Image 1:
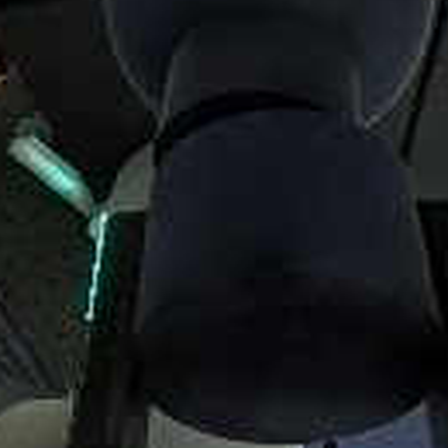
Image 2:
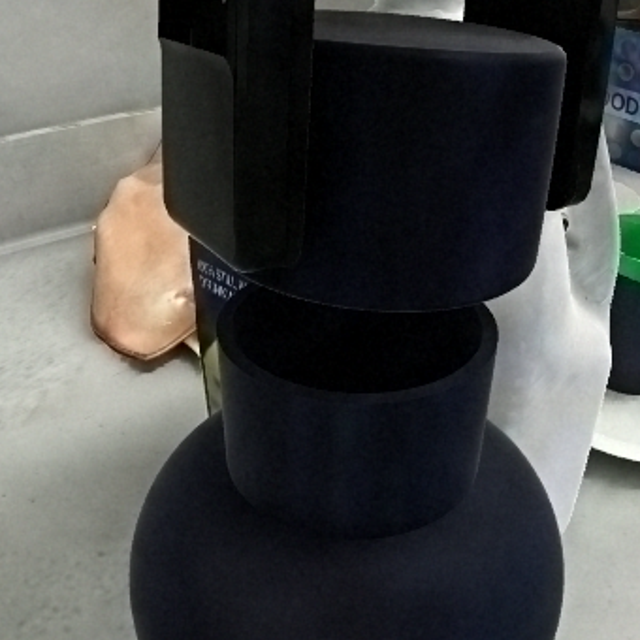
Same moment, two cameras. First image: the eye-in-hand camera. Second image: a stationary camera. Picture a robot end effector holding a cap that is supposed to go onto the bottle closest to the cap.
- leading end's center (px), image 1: (281, 200)
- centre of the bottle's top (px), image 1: (257, 168)
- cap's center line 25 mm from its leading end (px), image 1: (287, 353)
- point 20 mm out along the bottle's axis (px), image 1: (251, 272)
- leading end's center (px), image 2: (372, 239)
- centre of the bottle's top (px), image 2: (357, 320)
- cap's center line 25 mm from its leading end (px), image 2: (387, 45)
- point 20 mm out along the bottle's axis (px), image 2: (361, 171)
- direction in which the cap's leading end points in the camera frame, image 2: [-0.03, 0.89, 0.46]
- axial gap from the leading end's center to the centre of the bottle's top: 9.2 mm
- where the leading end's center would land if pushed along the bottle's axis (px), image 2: (370, 301)
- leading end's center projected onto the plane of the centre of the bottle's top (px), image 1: (282, 156)
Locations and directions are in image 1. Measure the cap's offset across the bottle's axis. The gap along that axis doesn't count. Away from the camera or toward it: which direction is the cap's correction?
Away from the camera.
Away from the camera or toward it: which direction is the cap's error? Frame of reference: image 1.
Toward the camera.
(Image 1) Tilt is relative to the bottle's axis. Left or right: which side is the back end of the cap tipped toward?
Right
